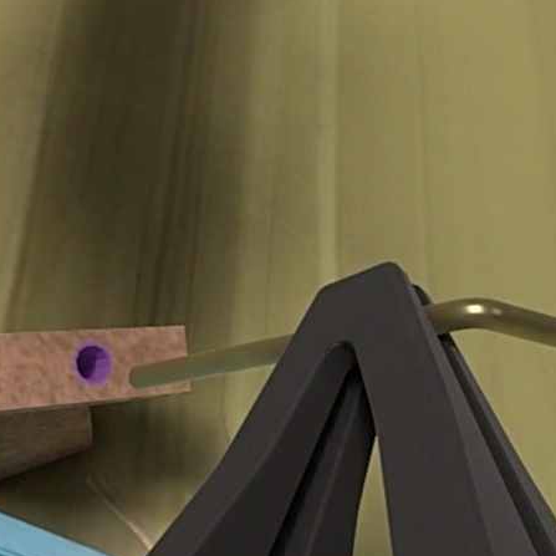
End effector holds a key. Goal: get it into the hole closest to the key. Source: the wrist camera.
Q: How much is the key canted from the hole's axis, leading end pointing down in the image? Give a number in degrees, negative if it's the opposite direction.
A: 1
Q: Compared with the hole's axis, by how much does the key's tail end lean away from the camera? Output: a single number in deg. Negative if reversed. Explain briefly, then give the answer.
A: Leading end at [137, 377]
50 mm back along its center line: [358, 335]
If it were straight, that would be at [326, 347]
The difference has a component of 36.4 px farther from the camera
At about 4.65 px/mm, that's 36.4 / 4.65 = 7.8 mm
Its tail end leans asin(7.8 / 50) = 9° that way, so its leading end points closer to the camera
So: 9
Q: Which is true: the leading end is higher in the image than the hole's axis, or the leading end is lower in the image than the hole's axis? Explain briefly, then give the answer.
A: Leading end at [137, 377], hole at [92, 363]
Gap along the axis ≈ 13.9 mm
Pushed straight in, it lands at [97, 384]
Its miss has a component of 21.4 px down in the image
Scale that way ≈ 5.16 px/mm
Offset = 21.4 / 5.16 = 4.1 mm
So: lower
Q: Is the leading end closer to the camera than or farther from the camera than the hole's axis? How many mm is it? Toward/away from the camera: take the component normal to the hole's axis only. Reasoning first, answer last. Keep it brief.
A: Leading end at [137, 377], hole at [92, 363]
Gap along the axis ≈ 13.9 mm
Pushed straight in, it lands at [97, 384]
Its miss has a component of 1.7 px farther from the camera
Scale that way ≈ 4.51 px/mm
Offset = 1.7 / 4.51 = 0.4 mm
So: farther, 0.4 mm
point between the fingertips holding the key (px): [373, 286]
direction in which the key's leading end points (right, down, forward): [-0.78, 0.18, 0.60]
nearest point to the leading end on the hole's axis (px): [132, 355]
